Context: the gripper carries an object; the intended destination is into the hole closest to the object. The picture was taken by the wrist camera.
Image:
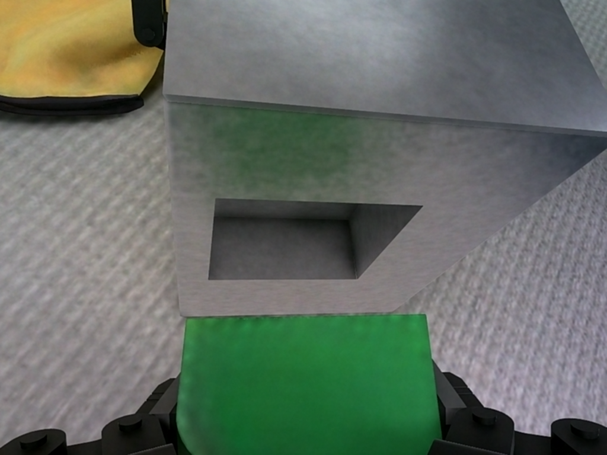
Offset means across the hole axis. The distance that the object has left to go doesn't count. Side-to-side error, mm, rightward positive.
-1 mm
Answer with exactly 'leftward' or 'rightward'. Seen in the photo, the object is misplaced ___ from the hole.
leftward
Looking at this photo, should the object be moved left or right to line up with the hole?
It should be moved right.
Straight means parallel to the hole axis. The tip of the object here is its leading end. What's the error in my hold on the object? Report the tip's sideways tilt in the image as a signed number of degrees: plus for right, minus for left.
4°
